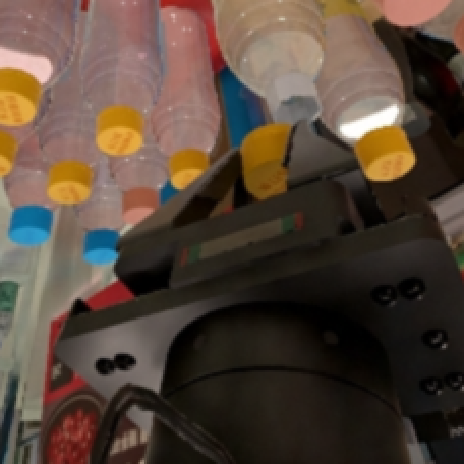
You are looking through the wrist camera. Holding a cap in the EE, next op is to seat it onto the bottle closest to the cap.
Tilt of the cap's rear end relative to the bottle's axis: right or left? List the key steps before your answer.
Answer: Leading end at [275, 147]
10 mm back along its center line: [278, 165]
If it were straight, that would be at [280, 166]
The difference has a component of 2.0 px left
At about 2.32 px/mm, that's 2.0 / 2.32 = 0.9 mm
Its rear end leans asin(0.9 / 10) = 5° that way, so its leading end points right
Answer: left
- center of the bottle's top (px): [296, 112]
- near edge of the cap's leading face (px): [268, 124]
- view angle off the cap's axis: 50°
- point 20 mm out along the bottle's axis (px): [307, 144]
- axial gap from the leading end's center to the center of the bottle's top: 20.0 mm
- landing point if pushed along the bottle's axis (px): [267, 115]
